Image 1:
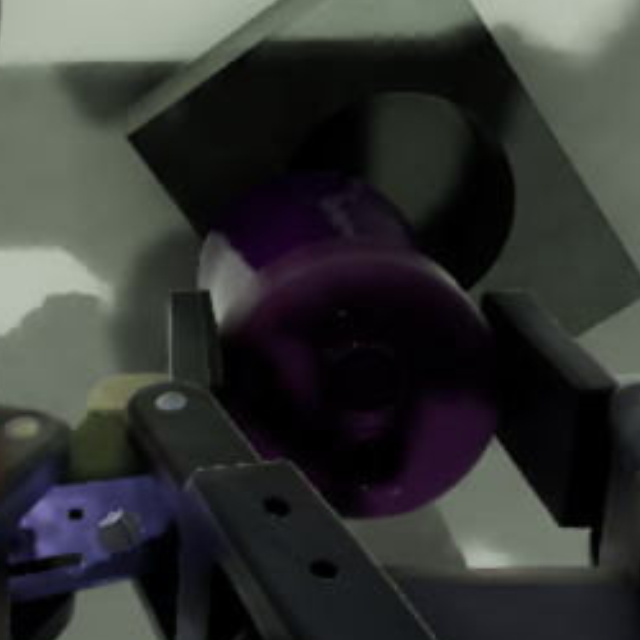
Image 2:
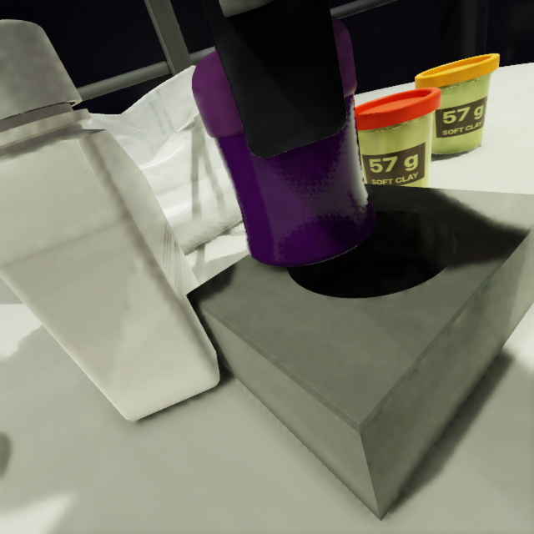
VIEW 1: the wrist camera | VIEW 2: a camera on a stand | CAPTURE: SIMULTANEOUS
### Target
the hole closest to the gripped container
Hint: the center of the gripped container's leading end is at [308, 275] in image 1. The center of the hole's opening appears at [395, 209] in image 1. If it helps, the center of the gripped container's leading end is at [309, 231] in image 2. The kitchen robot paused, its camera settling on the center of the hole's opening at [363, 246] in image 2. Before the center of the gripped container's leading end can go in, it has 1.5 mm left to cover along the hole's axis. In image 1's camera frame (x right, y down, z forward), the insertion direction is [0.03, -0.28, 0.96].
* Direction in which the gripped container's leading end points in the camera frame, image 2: [0.28, 0.82, 0.50]
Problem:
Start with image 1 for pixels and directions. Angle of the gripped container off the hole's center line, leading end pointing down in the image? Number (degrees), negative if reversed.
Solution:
0
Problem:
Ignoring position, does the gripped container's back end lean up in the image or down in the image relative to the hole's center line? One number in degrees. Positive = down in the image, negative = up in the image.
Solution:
0
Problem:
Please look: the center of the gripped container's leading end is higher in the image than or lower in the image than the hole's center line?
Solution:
Lower
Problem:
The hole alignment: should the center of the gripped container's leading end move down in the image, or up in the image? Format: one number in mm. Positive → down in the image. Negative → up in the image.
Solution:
-14.2
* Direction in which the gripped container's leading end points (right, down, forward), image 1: [0.03, -0.28, 0.96]
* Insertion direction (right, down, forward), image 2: [0.28, 0.82, 0.50]
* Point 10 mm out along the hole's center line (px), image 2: [359, 217]
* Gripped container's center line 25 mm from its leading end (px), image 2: [292, 163]
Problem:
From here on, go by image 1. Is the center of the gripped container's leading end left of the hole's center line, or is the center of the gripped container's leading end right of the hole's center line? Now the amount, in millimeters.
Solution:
Left, 17.5 mm
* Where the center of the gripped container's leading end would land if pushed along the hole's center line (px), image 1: [307, 273]
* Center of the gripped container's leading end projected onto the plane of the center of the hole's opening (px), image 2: [310, 235]
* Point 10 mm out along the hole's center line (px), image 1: [407, 224]
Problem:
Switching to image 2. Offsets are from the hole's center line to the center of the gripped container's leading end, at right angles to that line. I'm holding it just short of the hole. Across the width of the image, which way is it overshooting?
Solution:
To the left.
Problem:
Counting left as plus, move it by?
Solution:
-16.4 mm
